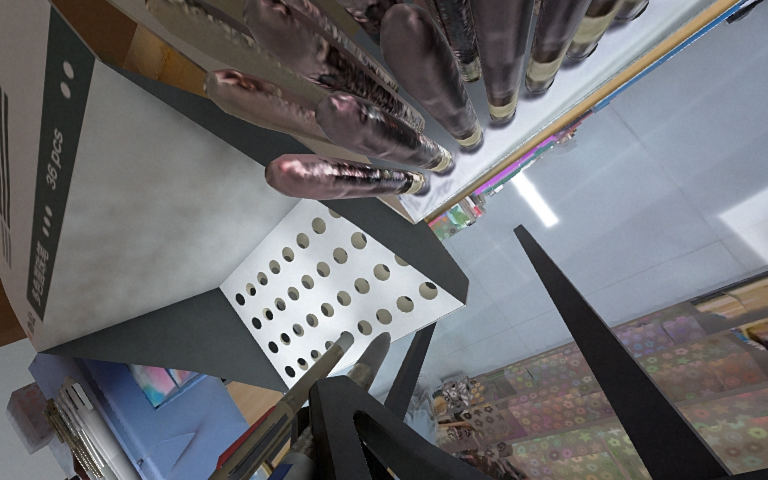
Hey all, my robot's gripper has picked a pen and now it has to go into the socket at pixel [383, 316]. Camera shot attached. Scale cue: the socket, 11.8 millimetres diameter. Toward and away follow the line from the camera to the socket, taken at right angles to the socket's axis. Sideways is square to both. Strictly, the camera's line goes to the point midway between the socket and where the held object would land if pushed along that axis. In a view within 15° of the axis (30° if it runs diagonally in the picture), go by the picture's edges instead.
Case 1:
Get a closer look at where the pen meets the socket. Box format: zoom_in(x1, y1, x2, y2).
zoom_in(360, 290, 460, 390)
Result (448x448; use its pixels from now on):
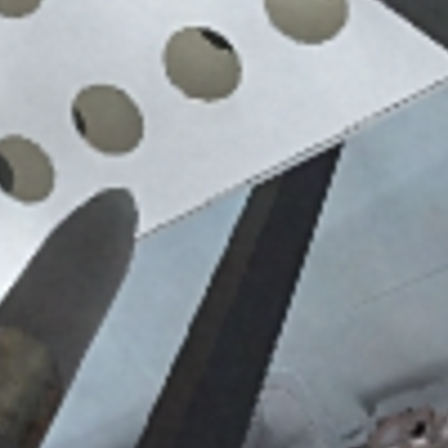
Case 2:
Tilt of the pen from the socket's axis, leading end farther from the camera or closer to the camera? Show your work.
If it were straight, the pen would be seen about 39° from end-on
It's seen about 24° from end-on
Its tail end leans 39 - 24 = 15° closer to the camera, so its leading end points farther from the camera
So: Farther
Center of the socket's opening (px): (107, 120)
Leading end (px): (124, 196)
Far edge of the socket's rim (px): (89, 147)
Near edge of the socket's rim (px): (125, 92)
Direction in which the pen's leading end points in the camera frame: [0.24, 0.00, 0.97]
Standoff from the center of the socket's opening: 11.6 mm
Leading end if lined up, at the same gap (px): (77, 160)
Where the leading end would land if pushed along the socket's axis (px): (152, 153)
